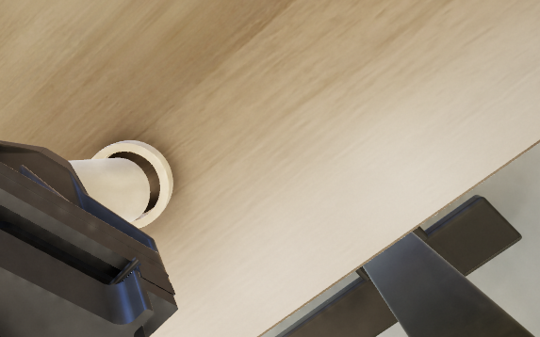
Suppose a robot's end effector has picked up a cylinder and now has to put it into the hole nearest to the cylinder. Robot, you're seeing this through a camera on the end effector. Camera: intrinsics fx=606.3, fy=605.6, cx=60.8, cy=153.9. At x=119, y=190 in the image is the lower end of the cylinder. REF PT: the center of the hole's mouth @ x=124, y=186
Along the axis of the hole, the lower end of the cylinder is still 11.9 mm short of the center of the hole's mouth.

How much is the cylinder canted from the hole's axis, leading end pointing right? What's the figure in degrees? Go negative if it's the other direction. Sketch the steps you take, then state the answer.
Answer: Leading end at x=119, y=190
20 mm back along its center line: x=100, y=194
If it were straight, that would be at x=108, y=198
The difference has a component of 9.0 px left
At about 2.37 px/mm, that's 9.0 / 2.37 = 3.8 mm
Its rear end leans asin(3.8 / 20) = 11° that way, so its leading end points right
=> 11

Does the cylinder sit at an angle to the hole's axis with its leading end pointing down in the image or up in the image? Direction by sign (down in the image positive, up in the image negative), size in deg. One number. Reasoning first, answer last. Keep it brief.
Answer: Leading end at x=119, y=190
20 mm back along its center line: x=100, y=194
If it were straight, that would be at x=108, y=198
The difference has a component of 3.5 px up in the image
At about 2.39 px/mm, that's 3.5 / 2.39 = 1.5 mm
Its rear end leans asin(1.5 / 20) = 4° that way, so its leading end points down in the image
=> 4

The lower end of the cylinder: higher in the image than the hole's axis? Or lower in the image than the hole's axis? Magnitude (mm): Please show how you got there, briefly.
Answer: Leading end at x=119, y=190, hole at x=124, y=186
Gap along the axis ≈ 11.9 mm
Pushed straight in, it lands at x=124, y=186
Its miss has a component of 0.0 px up in the image
Scale that way ≈ 2.14 px/mm
Offset = 0.0 / 2.14 = 0.0 mm
=> 0.0 mm
